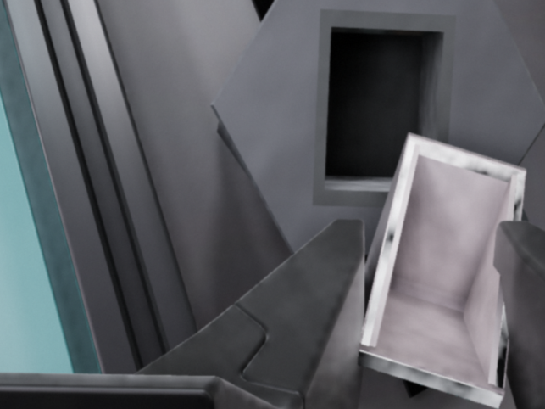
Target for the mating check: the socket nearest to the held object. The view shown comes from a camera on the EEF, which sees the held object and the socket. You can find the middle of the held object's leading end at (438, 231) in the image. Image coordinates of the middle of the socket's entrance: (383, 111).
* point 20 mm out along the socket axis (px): (403, 119)
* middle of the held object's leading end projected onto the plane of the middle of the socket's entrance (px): (418, 212)
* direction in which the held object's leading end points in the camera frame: [0.06, -0.14, 0.99]
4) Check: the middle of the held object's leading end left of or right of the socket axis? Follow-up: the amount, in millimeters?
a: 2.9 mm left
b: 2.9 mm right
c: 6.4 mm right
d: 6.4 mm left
c
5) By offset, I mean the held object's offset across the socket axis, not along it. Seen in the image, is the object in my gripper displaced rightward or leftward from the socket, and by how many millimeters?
Rightward, 6.4 mm
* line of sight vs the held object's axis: 13.4 degrees
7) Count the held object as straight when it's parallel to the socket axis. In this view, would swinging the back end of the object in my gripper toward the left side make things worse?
Yes
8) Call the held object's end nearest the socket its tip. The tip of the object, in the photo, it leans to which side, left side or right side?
right
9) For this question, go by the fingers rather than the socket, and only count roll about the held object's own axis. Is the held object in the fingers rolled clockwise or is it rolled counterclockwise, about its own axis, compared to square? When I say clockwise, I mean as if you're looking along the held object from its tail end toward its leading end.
clockwise
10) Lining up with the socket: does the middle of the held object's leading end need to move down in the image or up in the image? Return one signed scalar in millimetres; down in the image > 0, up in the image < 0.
-17.9
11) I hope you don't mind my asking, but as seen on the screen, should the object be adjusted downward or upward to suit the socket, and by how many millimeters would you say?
Upward, 17.9 mm
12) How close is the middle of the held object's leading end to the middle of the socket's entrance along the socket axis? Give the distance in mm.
Hard to tell when looking along the axis: roughly 7 to 22 mm. A side view would settle it.
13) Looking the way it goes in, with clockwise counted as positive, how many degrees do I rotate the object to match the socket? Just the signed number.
-14.7
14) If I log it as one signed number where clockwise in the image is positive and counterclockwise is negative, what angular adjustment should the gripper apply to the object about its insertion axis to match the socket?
-14.7°
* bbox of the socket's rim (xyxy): [324, 26, 443, 192]
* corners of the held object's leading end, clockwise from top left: (408, 131), (523, 167), (466, 328), (355, 293)
